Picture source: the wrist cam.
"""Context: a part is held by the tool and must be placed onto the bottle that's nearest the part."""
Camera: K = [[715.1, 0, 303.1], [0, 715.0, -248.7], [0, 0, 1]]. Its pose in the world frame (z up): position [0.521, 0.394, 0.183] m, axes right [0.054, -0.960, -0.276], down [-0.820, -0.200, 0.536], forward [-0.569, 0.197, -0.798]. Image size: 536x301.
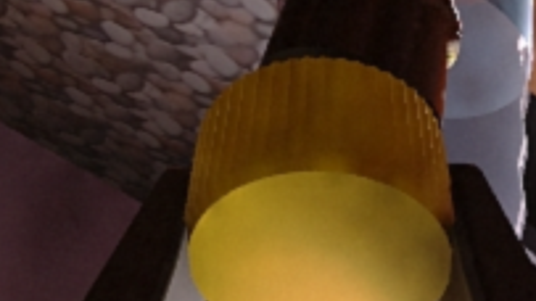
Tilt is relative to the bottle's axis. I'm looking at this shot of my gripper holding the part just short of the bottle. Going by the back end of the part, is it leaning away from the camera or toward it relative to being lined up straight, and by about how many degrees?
Toward the camera, 14°

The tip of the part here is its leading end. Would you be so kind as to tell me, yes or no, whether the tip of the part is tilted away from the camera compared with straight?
Yes

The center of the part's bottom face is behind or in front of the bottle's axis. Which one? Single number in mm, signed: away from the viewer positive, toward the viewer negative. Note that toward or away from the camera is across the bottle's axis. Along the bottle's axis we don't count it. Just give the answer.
2

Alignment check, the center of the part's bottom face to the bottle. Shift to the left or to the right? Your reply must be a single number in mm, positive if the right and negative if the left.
2

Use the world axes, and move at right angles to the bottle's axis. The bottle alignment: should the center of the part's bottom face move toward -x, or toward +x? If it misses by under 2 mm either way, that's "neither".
neither

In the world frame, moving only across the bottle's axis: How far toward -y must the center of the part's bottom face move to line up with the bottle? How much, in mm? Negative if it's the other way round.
2

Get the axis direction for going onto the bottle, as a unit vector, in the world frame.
[0.00, 0.00, -1.00]

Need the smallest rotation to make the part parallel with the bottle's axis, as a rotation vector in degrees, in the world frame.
[-14, -13, 0]

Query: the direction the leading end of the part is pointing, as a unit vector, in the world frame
[-0.22, 0.23, -0.95]

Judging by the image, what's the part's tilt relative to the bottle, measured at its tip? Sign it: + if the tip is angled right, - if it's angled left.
-13°

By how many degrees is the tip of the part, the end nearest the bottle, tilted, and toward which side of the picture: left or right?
13° to the left

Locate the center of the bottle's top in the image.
[345, 108]

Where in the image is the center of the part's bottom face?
[320, 150]

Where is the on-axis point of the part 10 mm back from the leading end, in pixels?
[319, 228]

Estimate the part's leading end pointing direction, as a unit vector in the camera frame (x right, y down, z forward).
[0.03, -0.38, 0.93]

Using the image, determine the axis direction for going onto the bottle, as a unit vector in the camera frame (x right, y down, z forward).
[0.28, -0.54, 0.80]

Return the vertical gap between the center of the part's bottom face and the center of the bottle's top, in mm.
5

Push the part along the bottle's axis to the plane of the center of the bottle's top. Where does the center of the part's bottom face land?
[330, 110]

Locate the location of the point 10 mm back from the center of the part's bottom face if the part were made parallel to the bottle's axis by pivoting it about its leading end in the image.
[298, 234]
